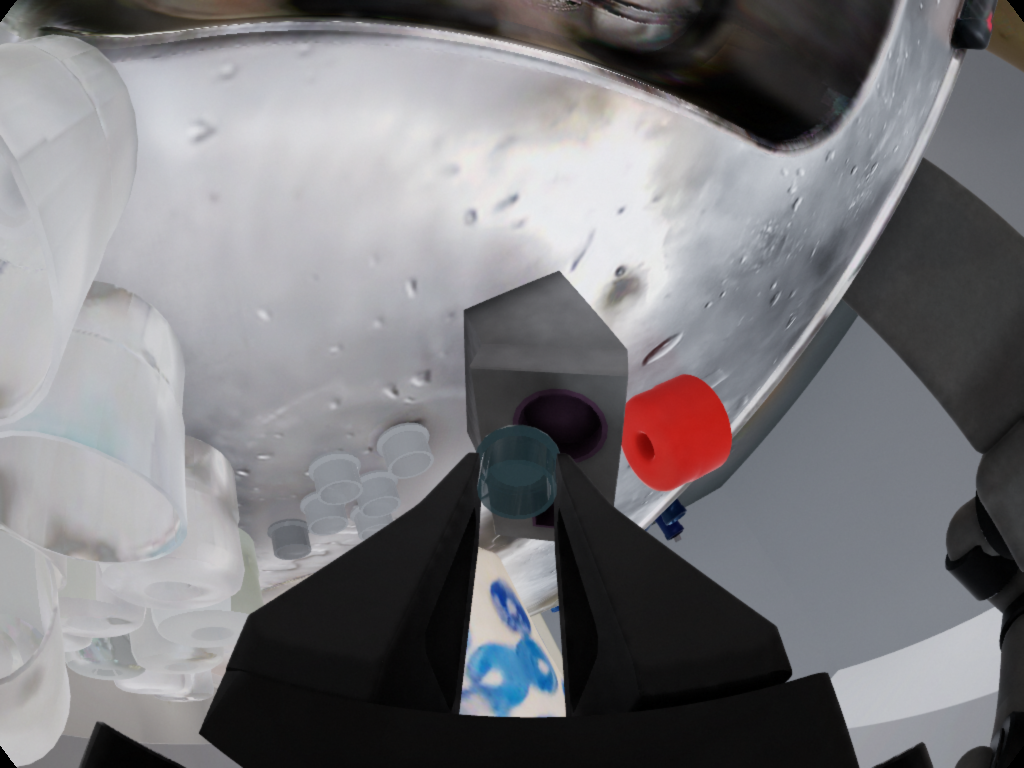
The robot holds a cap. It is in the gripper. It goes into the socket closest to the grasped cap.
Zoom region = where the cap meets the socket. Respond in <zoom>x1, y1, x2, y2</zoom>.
<zoom>410, 330, 670, 590</zoom>
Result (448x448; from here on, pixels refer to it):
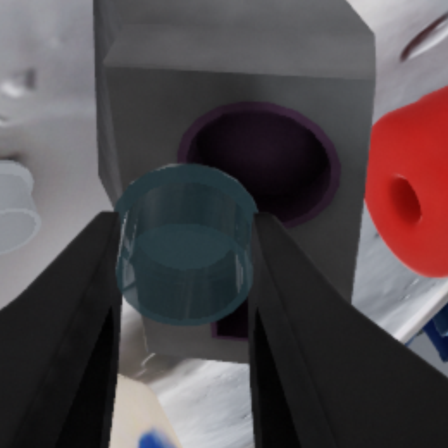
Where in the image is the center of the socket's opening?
(257,170)
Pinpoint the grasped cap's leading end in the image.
(186,223)
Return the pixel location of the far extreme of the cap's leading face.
(175,278)
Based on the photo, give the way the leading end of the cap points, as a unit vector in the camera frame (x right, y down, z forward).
[0.03, -0.45, 0.89]
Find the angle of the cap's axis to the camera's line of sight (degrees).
36
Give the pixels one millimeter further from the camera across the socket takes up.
4.7
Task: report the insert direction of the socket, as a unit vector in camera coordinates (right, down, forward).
[0.21, -0.54, 0.82]
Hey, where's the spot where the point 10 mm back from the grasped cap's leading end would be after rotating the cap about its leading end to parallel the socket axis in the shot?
(172,269)
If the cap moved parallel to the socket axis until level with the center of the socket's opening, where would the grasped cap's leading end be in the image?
(201,171)
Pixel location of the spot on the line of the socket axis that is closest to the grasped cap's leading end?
(247,223)
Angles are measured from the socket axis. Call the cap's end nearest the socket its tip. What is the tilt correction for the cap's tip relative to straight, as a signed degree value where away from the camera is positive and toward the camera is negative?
-9°
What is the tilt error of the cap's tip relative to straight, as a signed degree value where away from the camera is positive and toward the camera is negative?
+9°
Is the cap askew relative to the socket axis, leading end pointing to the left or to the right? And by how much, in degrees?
9° left
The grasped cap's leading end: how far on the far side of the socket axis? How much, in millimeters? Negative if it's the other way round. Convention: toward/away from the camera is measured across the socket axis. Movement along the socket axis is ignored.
3.1
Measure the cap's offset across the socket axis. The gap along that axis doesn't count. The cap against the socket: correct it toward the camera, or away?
toward the camera
